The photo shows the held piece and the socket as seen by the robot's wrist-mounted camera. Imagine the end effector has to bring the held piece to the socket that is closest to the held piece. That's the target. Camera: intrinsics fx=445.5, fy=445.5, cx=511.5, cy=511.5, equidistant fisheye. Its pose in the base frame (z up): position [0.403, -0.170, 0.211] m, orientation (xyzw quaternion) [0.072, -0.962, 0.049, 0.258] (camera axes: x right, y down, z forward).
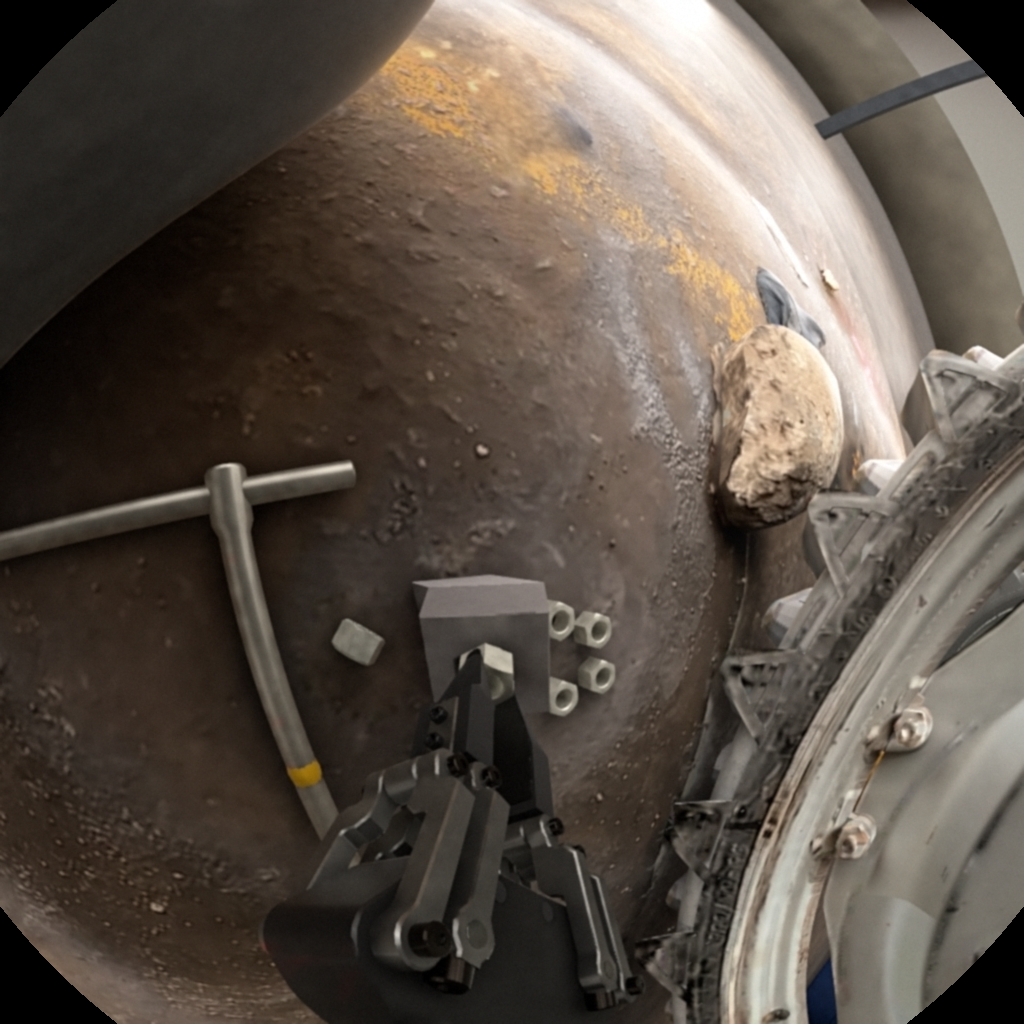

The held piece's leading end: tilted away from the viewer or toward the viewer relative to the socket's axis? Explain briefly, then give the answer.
Leading end at (487, 663)
10 mm back along its center line: (486, 680)
If it were straight, that would be at (486, 679)
The difference has a component of 1.1 px away from the viewer
At about 2.04 px/mm, that's 1.1 / 2.04 = 0.5 mm
Its rear end leans asin(0.5 / 10) = 3° that way, so its leading end points toward the viewer
So: toward

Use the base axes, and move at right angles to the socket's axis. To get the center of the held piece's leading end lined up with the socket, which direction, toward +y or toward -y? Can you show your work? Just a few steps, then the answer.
Move to the right ≈ -2.5 mm, along [-0.88, -0.05, 0.46]
Move away from the viewer ≈ 8.0 mm, along [-0.23, 0.91, -0.35]
y: -2.5 × -0.05 + 8.0 × 0.91 = 7.4 mm
So: +y

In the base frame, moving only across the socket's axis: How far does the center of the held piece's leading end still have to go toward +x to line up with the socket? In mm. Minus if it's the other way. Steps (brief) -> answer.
Move to the right ≈ -2.5 mm, along [-0.88, -0.05, 0.46]
Move away from the viewer ≈ 8.0 mm, along [-0.23, 0.91, -0.35]
x: -2.5 × -0.88 + 8.0 × -0.23 = 0.4 mm
So: 0.4

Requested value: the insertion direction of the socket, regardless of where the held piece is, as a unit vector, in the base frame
[-0.40, -0.42, -0.81]

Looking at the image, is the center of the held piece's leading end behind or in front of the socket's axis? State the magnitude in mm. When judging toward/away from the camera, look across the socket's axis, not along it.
in front, 8.0 mm

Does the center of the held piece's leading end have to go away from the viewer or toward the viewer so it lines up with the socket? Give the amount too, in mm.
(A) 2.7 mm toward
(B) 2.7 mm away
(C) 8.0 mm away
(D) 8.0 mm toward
C

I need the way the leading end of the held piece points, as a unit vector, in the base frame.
[-0.39, -0.46, -0.80]

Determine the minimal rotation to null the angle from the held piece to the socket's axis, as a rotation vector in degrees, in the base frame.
[3, 0, -1]

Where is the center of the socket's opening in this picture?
(481, 670)

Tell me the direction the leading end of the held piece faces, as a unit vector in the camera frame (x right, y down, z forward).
[-0.01, -0.35, 0.94]

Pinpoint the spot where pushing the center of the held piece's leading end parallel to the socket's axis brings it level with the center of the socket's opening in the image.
(488, 655)

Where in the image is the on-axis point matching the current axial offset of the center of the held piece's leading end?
(480, 678)
